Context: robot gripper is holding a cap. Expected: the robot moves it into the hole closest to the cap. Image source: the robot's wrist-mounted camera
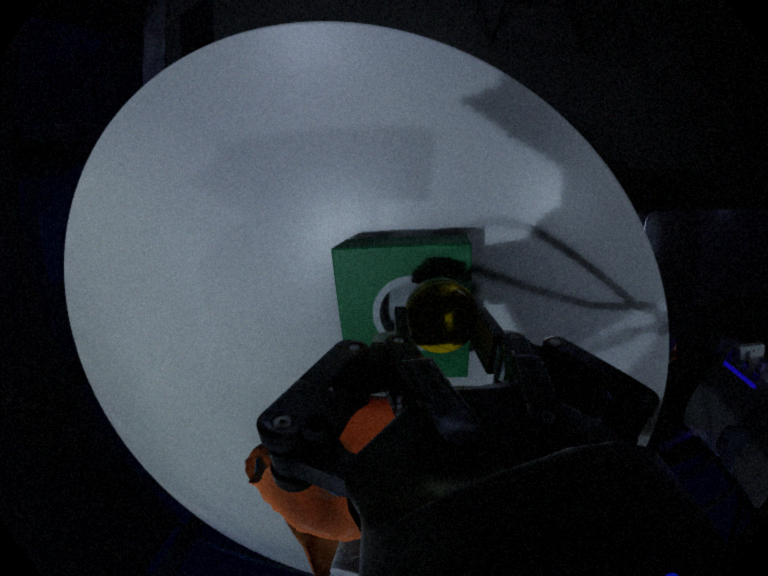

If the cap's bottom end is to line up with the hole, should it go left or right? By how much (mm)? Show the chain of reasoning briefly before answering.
Leading end at (439, 311), hole at (413, 315)
Gap along the axis ≈ 7.7 mm
Pushed straight in, it lands at (439, 306)
Its miss has a component of 24.9 px right
Scale that way ≈ 1.65 px/mm
Offset = 24.9 / 1.65 = 15.1 mm
Answer: left, 15.1 mm
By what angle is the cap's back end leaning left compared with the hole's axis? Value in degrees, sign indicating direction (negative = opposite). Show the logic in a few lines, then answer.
Leading end at (439, 311)
10 mm back along its center line: (441, 316)
If it were straight, that would be at (439, 318)
The difference has a component of 2.4 px right
At about 1.83 px/mm, that's 2.4 / 1.83 = 1.3 mm
Its back end leans asin(1.3 / 10) = 7° that way, so its leading end points left
Answer: -7
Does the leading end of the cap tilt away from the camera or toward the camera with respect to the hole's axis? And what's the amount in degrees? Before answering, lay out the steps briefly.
Leading end at (439, 311)
10 mm back along its center line: (441, 316)
If it were straight, that would be at (439, 318)
The difference has a component of 1.7 px toward the camera
At about 1.68 px/mm, that's 1.7 / 1.68 = 1.0 mm
Its back end leans asin(1.0 / 10) = 6° that way, so its leading end points away from the camera
Answer: away, 6 deg
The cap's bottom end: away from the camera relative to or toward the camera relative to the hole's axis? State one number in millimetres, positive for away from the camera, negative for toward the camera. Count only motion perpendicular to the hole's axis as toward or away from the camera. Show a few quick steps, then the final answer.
Leading end at (439, 311), hole at (413, 315)
Gap along the axis ≈ 7.7 mm
Pushed straight in, it lands at (439, 306)
Its miss has a component of 11.8 px toward the camera
Scale that way ≈ 1.53 px/mm
Offset = 11.8 / 1.53 = 7.7 mm
Answer: -7.7
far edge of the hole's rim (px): (410, 345)
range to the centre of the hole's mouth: 18.8 cm
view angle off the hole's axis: 24 deg
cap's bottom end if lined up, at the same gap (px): (412, 320)
